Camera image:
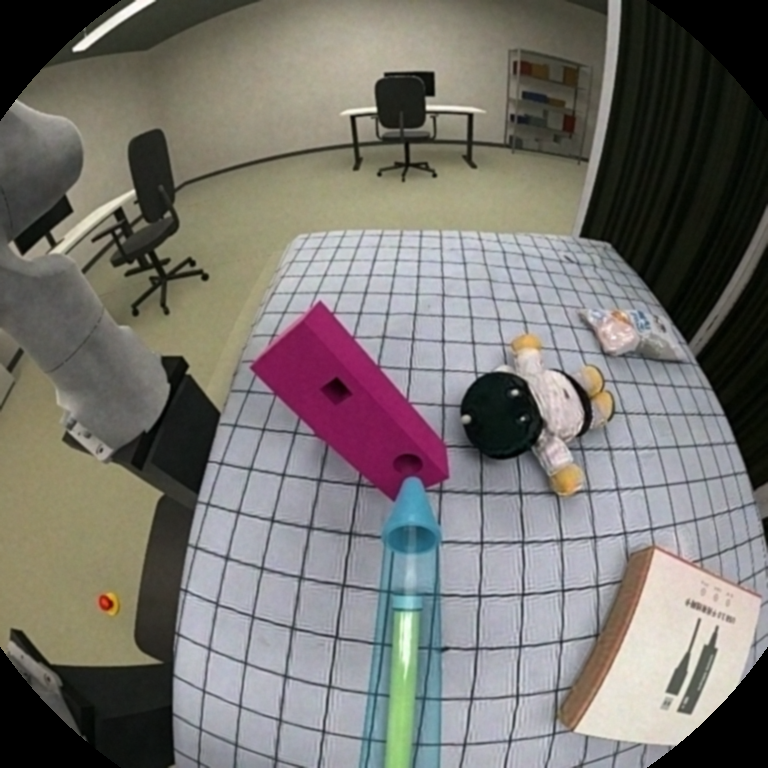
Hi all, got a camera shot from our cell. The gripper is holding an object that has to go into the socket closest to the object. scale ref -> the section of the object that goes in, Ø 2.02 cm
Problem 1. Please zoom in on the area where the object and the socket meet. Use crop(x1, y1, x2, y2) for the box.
crop(340, 390, 530, 580)
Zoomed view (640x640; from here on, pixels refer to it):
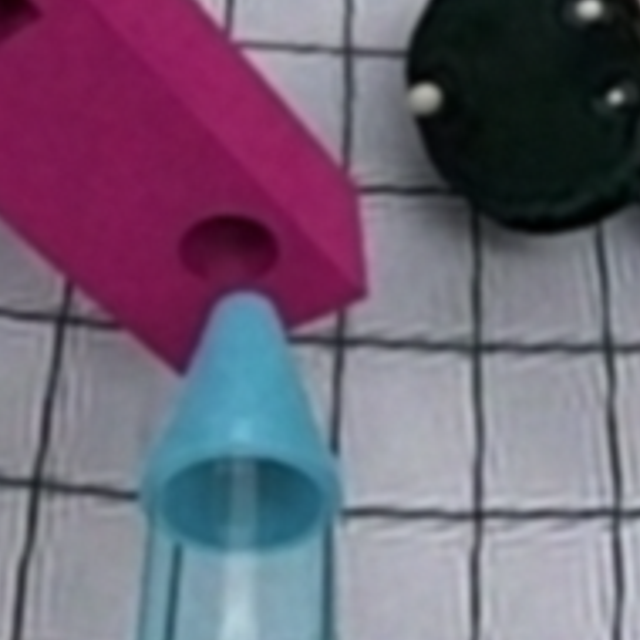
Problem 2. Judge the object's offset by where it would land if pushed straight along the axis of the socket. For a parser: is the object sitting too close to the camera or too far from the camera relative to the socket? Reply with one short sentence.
It is too close to the camera.
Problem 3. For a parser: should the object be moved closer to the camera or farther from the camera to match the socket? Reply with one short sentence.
It should be moved farther from the camera.
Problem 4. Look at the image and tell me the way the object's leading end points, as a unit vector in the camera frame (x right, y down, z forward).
[0.08, -0.44, 0.89]
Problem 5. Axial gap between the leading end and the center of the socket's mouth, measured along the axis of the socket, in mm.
19.4 mm
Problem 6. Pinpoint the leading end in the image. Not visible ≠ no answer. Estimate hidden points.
[244, 311]
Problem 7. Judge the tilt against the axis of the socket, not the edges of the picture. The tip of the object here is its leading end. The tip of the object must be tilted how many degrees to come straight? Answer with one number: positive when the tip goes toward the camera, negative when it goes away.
+5.1°
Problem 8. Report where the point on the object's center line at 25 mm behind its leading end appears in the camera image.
[242, 409]
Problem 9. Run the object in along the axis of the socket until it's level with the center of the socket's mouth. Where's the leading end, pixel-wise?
[245, 239]
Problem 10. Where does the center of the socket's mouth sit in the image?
[228, 251]
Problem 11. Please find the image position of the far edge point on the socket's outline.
[228, 285]
